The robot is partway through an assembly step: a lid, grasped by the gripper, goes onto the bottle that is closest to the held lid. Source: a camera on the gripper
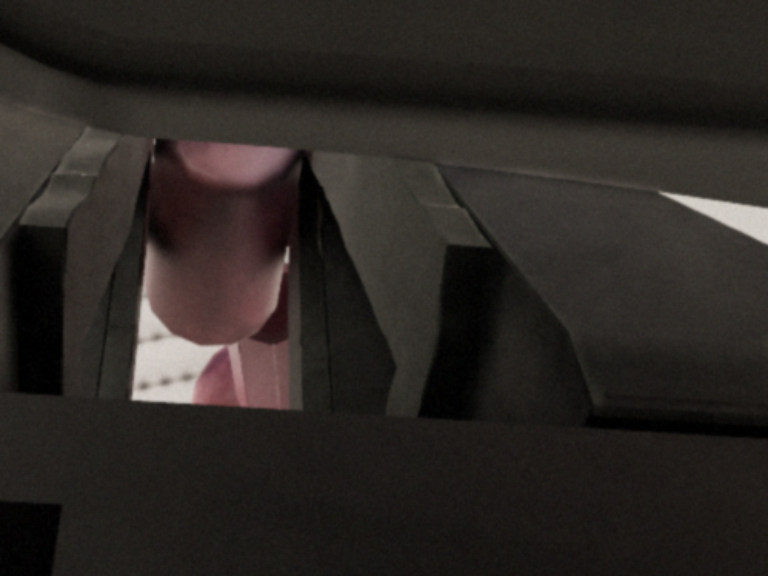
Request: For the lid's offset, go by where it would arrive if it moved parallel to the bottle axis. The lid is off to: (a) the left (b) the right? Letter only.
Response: a
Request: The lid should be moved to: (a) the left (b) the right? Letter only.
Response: b
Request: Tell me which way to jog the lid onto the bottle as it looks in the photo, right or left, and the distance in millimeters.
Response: Right, 6.8 millimeters
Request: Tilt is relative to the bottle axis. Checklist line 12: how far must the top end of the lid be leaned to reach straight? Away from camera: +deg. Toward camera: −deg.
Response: 2.4°
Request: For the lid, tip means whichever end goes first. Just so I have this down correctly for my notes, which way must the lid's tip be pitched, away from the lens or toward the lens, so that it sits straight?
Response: Toward
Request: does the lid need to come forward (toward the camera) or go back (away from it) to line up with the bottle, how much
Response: back, 2.2 mm
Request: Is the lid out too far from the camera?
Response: No
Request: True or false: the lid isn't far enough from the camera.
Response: True
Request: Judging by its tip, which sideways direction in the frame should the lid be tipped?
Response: Right
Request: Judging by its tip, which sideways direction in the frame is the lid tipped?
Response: Left
